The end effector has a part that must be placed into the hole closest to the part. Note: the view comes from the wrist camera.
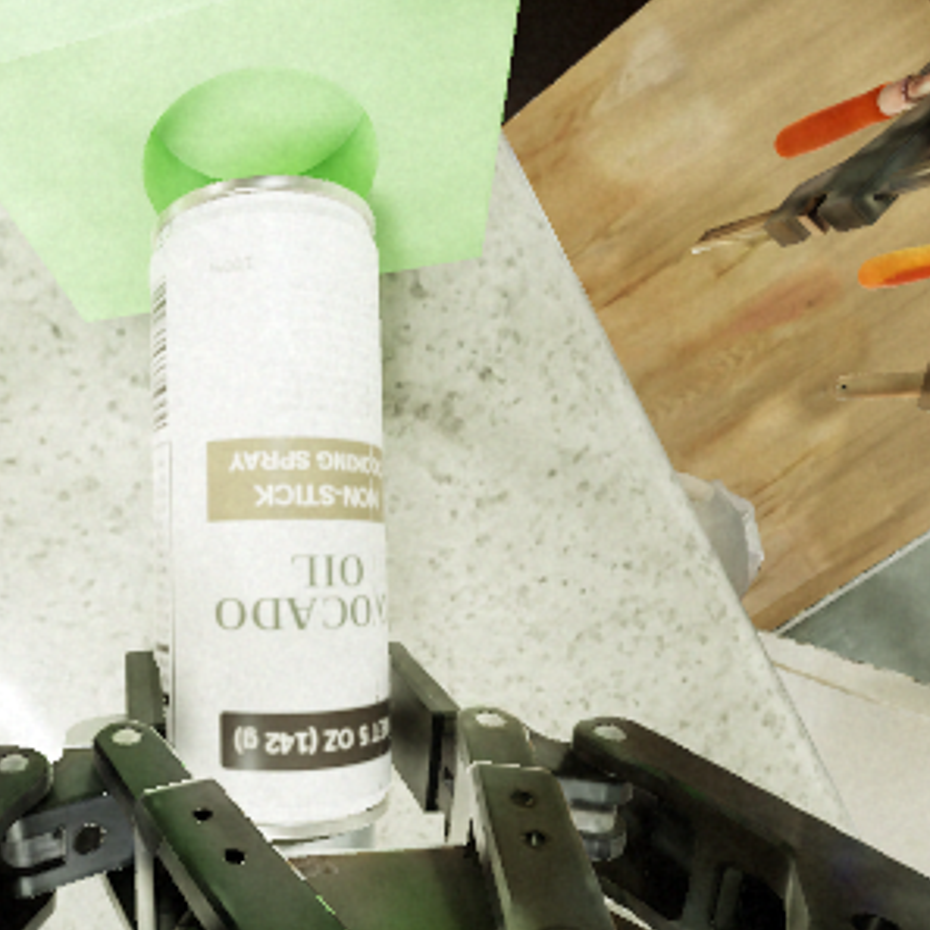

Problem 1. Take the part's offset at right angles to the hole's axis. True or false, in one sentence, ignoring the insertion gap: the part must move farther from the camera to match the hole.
False, it must not move farther from the camera.
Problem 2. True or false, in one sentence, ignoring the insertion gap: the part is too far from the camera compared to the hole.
True, it is too far from the camera.
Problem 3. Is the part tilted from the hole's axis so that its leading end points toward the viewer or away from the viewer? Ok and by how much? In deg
toward, 15.0°
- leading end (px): x=261, y=234
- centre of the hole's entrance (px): x=258, y=175
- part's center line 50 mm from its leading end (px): x=265, y=448
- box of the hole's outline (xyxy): [142, 66, 378, 255]
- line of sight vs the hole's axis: 45.4°
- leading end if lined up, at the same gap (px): x=259, y=215
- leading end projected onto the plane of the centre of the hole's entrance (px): x=260, y=196
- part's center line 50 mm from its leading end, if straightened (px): x=265, y=430
